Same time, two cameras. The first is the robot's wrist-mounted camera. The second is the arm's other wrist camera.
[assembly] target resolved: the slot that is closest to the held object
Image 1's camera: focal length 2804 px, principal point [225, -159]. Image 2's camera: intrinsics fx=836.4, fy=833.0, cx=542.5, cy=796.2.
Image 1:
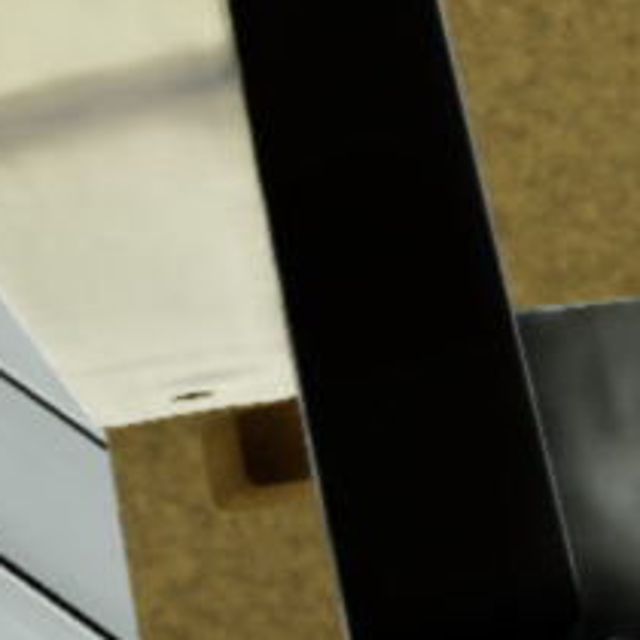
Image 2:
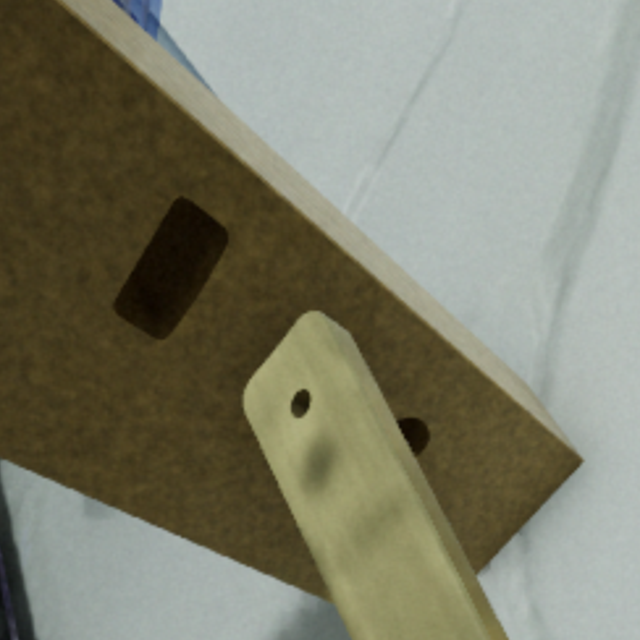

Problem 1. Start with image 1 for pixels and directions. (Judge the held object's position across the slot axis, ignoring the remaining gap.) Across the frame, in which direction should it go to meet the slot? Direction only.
right
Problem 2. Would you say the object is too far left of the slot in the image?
Yes
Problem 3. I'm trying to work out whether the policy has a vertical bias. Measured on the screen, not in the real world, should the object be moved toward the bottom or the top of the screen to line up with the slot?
Bottom
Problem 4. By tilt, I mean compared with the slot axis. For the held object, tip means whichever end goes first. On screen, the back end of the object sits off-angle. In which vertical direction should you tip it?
Down
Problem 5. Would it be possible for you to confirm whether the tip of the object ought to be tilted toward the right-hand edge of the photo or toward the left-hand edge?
It ought to be tilted toward the right-hand edge.
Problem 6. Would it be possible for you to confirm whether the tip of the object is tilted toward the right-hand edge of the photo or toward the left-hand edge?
It is tilted toward the left-hand edge.
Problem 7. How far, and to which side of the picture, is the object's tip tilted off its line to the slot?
4° to the left
